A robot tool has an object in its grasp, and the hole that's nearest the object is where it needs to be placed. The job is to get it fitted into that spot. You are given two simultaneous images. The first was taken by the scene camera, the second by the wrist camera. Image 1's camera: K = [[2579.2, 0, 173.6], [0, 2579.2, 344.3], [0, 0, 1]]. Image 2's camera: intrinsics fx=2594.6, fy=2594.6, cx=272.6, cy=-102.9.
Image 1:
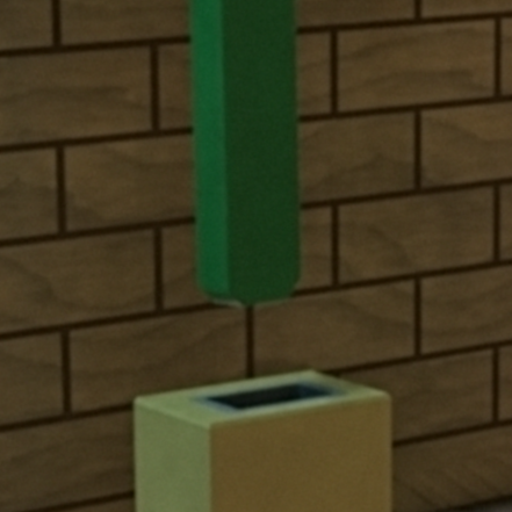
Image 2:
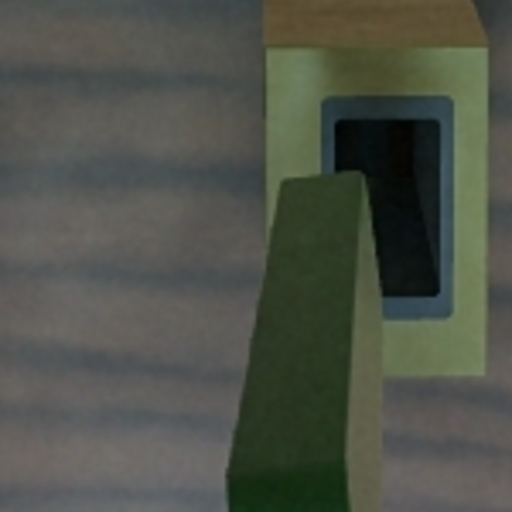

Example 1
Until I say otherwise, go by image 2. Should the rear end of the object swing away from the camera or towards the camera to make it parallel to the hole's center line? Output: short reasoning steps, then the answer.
If it were straight, the object would be seen about 17° from end-on
It's seen about 16° from end-on
Its rear end leans 17 - 16 = 1° towards the camera, so its leading end points away from the camera
Answer: Away
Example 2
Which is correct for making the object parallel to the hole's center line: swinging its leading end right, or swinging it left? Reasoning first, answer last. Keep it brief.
Leading end at (332, 247)
30 mm back along its center line: (320, 383)
If it were straight, that would be at (346, 393)
The difference has a component of 24.7 px left
At about 16.59 px/mm, that's 24.7 / 16.59 = 1.5 mm
Its rear end leans asin(1.5 / 30) = 3° that way, so its leading end points right
Answer: Left
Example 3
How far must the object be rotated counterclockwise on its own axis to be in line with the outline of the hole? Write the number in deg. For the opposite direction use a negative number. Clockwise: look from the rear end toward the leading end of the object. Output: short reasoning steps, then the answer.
Across its leading end, its midline runs from (291, 251) to (374, 242)
Matched to the hole, that would run from (291, 246) to (374, 247)
So it's rolled about 7° counterclockwise
Answer: -7
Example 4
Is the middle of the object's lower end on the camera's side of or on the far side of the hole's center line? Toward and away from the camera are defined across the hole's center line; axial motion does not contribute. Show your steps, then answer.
Image 2: leading end at (332, 247), hole at (387, 208)
Image 1: leading end at (250, 301), hole at (269, 396)
Let g be the gap along the axis, d the offset away from image 2's camera, and s the offset to the right in image 2
s ≈ -4.4 mm
In image 2 it looks 2.1 mm out along the axis: 0.28 g + 0.96 d + 0.04 s = 2.1
In image 1 it looks 11.6 mm out along the axis: 0.98 g - 0.15 d - 0.17 s = 11.6
Solving: g = 10.9 mm, d = -0.8 mm
Answer: Camera's side
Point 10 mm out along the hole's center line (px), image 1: (268, 315)
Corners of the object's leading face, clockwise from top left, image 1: (203, 303), (264, 295), (297, 299), (235, 308)
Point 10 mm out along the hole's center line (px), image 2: (394, 247)
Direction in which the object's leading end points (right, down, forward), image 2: [0.05, -0.14, 0.99]
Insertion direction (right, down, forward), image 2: [0.00, -0.16, 0.99]
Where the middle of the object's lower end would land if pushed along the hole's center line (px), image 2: (328, 204)
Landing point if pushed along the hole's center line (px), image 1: (251, 389)
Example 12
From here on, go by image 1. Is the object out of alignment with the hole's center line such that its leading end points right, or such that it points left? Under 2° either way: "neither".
neither
